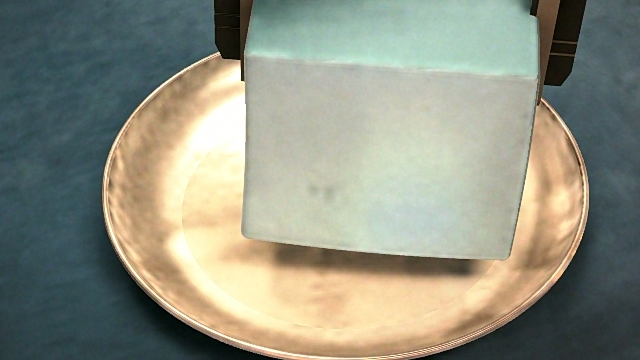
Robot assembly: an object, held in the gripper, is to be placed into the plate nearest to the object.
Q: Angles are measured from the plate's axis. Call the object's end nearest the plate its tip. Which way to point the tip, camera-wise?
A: Toward the camera.

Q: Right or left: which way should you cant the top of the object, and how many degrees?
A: Left, 2 degrees

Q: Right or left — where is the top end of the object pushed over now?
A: It is pushed over to the right.
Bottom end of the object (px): [378, 163]
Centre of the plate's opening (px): [344, 175]
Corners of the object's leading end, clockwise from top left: [263, 71], [508, 89], [508, 267], [236, 245]
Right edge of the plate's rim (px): [582, 178]
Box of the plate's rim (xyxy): [108, 31, 582, 354]
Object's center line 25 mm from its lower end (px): [384, 98]
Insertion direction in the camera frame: [0.01, 0.73, 0.68]
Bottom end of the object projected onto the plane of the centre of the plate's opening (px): [378, 177]
